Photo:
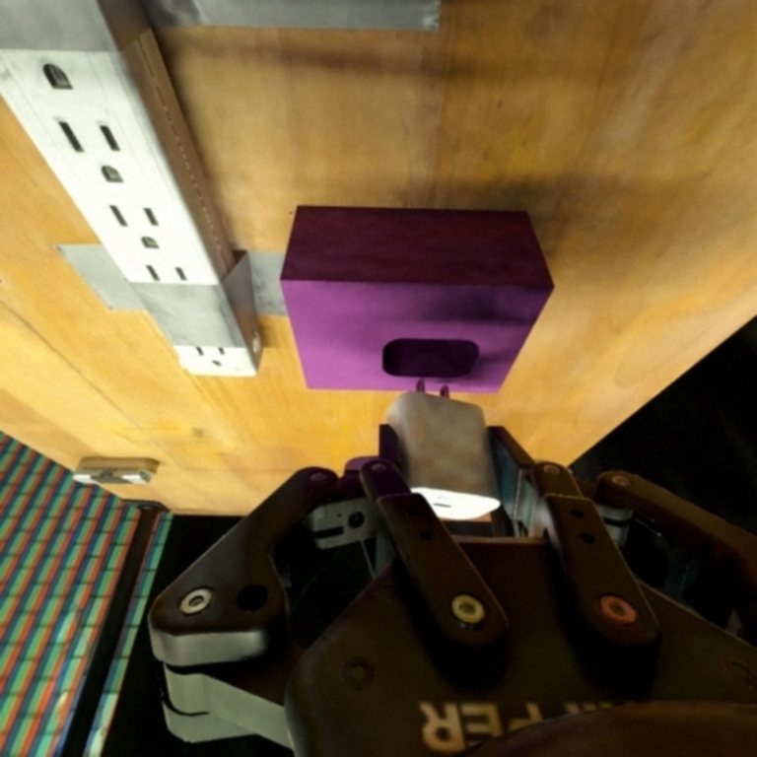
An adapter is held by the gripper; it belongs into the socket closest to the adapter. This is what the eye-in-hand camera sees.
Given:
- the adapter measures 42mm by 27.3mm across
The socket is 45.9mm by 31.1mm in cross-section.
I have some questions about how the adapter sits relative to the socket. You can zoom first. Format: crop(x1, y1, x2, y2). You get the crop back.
crop(280, 260, 580, 560)
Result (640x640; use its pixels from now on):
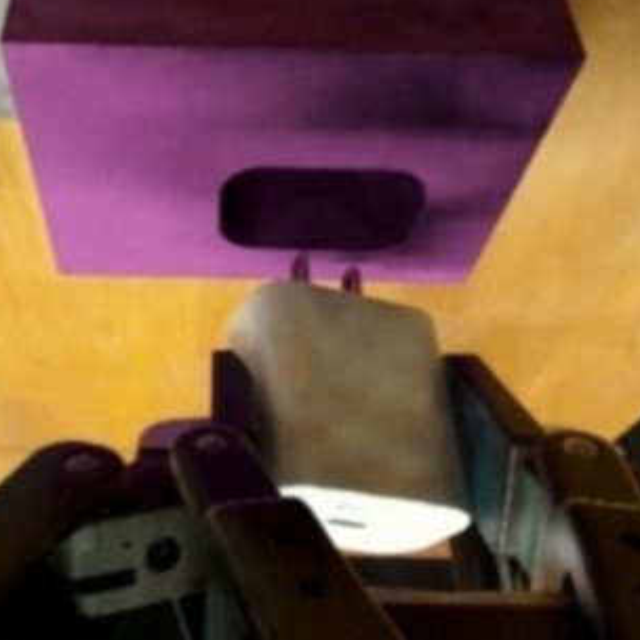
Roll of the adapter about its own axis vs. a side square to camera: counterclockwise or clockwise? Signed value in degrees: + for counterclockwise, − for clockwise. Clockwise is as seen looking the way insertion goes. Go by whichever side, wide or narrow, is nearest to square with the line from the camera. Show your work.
Across its leading end, its midline runs from [295, 257] to [352, 271]
Square to the camera, that would run from [292, 266] to [356, 261]
So it's rolled about 30° clockwise
Answer: -30
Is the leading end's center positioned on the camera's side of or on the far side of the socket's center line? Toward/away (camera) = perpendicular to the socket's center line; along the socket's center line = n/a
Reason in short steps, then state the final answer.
Leading end at [324, 264], socket at [318, 212]
Gap along the axis ≈ 12.2 mm
Pushed straight in, it lands at [320, 220]
Its miss has a component of 8.2 px away from the camera
Scale that way ≈ 2.58 px/mm
Offset = 8.2 / 2.58 = 3.2 mm
Answer: far side
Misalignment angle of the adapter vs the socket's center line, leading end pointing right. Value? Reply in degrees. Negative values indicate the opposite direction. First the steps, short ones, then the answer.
Leading end at [324, 264]
50 mm back along its center line: [343, 482]
If it were straight, that would be at [342, 486]
The difference has a component of 0.9 px right
At about 5.41 px/mm, that's 0.9 / 5.41 = 0.2 mm
Its rear end leans asin(0.2 / 50) = 0° that way
Answer: 0
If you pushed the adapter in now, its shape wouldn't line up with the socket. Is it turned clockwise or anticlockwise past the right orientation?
It's turned clockwise past it.
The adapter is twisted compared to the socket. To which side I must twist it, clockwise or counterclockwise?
Counterclockwise
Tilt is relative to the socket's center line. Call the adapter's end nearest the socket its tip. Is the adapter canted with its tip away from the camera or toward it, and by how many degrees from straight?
Tip away from the camera, 2°
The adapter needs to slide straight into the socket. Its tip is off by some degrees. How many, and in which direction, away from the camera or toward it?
2 degrees, away from the camera.
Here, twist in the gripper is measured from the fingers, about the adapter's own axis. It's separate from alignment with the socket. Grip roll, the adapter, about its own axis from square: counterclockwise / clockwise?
clockwise
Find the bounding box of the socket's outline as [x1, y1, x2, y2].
[218, 166, 426, 251]
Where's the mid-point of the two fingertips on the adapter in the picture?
[338, 392]
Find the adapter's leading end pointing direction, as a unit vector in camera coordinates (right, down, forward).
[0.02, -0.81, 0.59]
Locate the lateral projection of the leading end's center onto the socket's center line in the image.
[322, 256]
